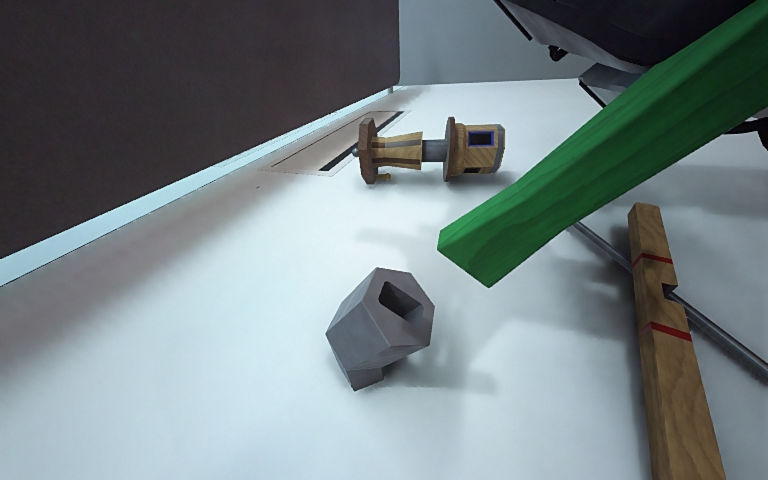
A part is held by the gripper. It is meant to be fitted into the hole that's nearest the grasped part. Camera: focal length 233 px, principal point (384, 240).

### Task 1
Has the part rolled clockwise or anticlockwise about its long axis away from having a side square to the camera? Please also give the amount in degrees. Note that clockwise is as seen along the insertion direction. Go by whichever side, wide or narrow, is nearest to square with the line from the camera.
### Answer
29° anticlockwise

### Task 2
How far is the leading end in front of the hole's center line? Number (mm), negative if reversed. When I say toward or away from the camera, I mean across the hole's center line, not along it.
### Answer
8.4

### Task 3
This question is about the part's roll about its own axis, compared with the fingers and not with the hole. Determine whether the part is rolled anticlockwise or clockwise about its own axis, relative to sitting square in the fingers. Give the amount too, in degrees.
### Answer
1° clockwise
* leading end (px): (462, 260)
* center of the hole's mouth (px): (402, 303)
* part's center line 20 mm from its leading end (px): (545, 200)
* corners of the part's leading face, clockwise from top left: (437, 230), (486, 268), (488, 292), (433, 251)
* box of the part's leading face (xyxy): [433, 230, 488, 292]
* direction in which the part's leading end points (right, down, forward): [-0.53, 0.58, 0.62]
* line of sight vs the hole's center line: 44°
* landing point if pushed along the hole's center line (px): (386, 314)
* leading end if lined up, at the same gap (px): (475, 251)
